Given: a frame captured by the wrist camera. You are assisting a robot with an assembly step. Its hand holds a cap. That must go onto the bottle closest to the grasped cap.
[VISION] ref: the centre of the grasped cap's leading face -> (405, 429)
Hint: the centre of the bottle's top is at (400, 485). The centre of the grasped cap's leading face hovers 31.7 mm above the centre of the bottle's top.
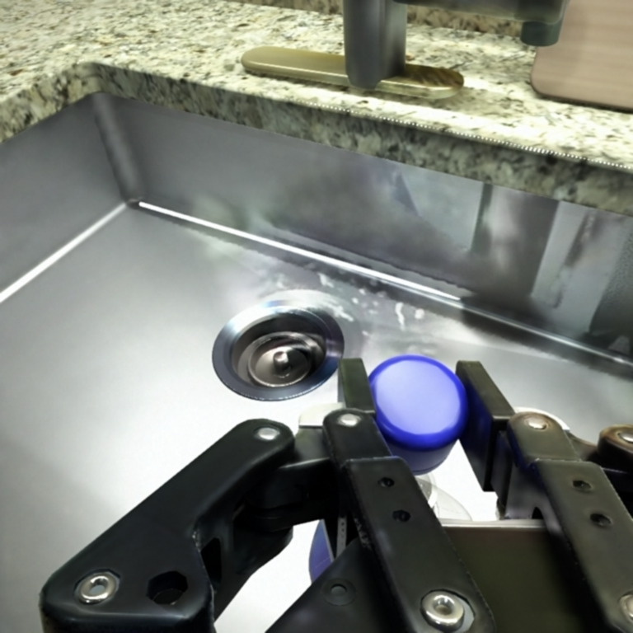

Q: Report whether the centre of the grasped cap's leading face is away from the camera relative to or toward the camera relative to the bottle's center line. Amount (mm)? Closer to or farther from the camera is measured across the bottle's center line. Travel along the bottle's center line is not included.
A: 3 mm away

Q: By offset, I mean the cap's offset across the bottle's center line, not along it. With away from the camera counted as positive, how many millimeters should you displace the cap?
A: -3 mm

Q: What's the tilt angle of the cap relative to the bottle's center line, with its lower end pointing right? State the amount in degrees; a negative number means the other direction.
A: -7

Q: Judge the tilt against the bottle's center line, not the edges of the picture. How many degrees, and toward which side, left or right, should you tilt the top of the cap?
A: 7 degrees, left

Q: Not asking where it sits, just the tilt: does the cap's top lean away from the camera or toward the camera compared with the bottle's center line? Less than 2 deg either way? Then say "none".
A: Toward

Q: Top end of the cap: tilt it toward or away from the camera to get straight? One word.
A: away

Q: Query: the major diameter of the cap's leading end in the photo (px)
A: 99

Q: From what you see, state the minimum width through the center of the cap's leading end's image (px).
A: 87

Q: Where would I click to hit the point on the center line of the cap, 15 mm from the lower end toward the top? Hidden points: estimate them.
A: (413, 407)

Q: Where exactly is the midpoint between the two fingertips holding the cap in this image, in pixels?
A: (405, 389)

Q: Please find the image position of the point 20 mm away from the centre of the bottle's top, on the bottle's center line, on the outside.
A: (402, 456)

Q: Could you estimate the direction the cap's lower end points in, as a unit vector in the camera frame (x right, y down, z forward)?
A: [-0.03, 0.59, 0.81]

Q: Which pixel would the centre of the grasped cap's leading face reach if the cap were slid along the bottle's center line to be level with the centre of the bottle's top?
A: (401, 478)

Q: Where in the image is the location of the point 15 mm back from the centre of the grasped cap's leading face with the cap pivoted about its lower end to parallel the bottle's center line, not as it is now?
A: (407, 401)
